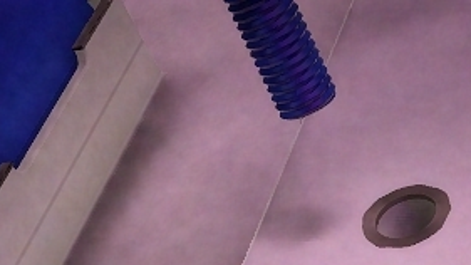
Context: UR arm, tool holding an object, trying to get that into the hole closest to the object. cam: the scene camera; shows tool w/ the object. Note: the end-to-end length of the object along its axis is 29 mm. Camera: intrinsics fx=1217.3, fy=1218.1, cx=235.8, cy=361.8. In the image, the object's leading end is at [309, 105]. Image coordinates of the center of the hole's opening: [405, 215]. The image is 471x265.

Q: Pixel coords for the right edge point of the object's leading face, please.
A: [338, 91]

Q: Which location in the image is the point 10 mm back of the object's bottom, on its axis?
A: [278, 37]

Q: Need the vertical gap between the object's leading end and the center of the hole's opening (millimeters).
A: 20.4 mm

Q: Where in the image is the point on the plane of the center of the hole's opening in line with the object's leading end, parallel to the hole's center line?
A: [358, 217]

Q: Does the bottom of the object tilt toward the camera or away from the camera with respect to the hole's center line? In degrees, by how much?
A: Toward, 13°

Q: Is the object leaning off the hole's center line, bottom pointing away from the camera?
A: No

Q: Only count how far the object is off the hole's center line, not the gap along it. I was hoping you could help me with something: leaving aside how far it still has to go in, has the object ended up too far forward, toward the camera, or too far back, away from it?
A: back

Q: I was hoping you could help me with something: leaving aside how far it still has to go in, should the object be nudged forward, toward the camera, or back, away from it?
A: forward
